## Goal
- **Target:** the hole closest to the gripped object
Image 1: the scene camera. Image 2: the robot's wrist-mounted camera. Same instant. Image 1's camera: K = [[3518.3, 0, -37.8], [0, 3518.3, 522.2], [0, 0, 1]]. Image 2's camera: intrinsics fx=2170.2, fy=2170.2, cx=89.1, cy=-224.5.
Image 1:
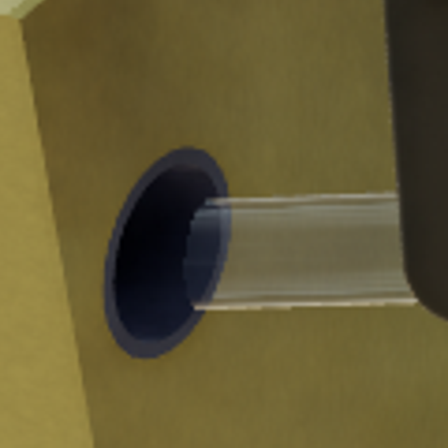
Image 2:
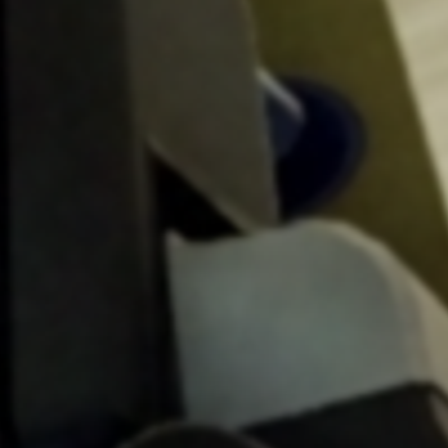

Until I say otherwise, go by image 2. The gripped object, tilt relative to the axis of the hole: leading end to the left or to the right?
right
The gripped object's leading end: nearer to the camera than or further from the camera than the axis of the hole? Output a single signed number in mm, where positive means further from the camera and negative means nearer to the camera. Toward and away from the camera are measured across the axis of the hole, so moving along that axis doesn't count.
0
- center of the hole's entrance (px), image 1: (168, 252)
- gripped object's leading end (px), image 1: (204, 254)
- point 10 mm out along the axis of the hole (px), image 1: (313, 268)
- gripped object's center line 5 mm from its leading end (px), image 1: (282, 251)
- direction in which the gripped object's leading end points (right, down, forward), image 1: [-0.94, 0.01, 0.34]
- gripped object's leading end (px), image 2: (241, 138)
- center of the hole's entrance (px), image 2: (250, 153)
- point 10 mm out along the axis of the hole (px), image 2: (219, 83)
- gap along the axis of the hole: 2 mm
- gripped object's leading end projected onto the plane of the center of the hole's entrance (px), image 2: (248, 154)
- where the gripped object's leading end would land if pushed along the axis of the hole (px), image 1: (169, 250)
